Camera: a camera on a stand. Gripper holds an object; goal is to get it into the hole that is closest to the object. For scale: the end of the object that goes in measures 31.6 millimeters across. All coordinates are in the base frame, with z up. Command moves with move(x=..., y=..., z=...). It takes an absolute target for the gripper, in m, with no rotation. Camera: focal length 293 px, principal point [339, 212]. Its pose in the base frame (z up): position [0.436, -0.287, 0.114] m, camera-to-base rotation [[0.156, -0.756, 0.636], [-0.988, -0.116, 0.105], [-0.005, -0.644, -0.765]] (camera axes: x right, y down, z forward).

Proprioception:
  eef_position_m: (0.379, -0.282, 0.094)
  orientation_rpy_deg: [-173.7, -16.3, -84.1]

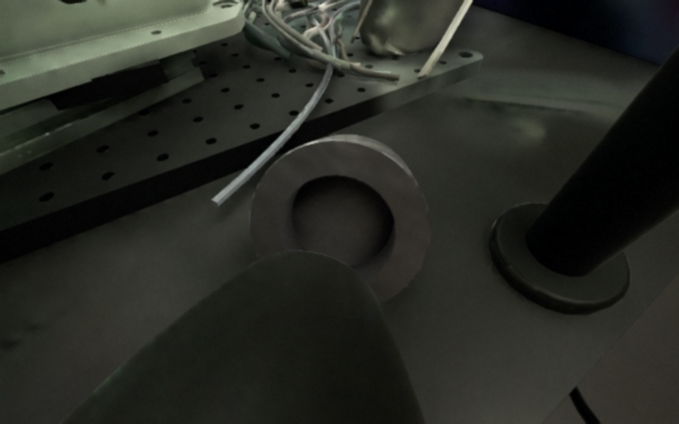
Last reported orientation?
[-173.7, -16.3, -84.1]

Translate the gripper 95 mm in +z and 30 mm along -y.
move(x=0.379, y=-0.312, z=0.189)
